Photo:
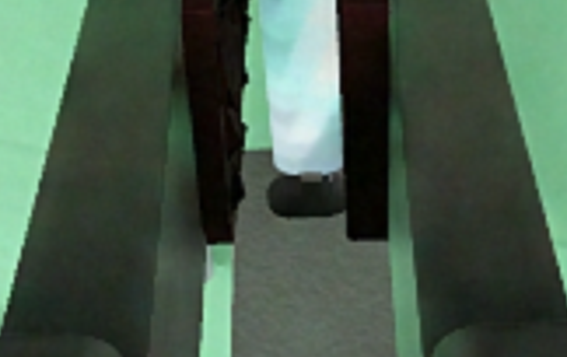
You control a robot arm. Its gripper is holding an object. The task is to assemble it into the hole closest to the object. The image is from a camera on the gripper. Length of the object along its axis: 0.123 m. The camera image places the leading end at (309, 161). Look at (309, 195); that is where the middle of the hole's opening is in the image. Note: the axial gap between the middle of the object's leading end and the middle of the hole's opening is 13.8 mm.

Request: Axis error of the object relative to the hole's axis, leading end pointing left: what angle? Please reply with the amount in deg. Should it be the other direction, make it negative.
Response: 1

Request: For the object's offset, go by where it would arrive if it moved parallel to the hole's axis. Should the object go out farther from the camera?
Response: Yes

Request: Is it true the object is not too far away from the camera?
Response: Yes

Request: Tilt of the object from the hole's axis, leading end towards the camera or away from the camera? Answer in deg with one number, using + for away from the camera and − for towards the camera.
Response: 0

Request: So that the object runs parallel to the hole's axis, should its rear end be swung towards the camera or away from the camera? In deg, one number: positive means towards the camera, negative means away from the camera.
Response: 0

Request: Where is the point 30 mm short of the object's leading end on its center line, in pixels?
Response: (302, 23)

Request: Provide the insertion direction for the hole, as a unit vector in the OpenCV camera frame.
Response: [0.06, 0.60, 0.80]

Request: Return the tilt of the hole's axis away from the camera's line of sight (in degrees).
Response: 28 degrees

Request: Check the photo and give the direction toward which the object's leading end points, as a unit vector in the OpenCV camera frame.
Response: [0.05, 0.60, 0.80]

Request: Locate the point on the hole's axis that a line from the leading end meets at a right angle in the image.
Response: (305, 143)

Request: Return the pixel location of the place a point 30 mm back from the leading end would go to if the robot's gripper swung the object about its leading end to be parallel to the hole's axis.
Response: (300, 23)

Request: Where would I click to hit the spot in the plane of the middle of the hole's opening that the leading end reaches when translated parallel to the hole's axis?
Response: (313, 212)

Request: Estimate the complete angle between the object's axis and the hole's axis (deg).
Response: 1 degree
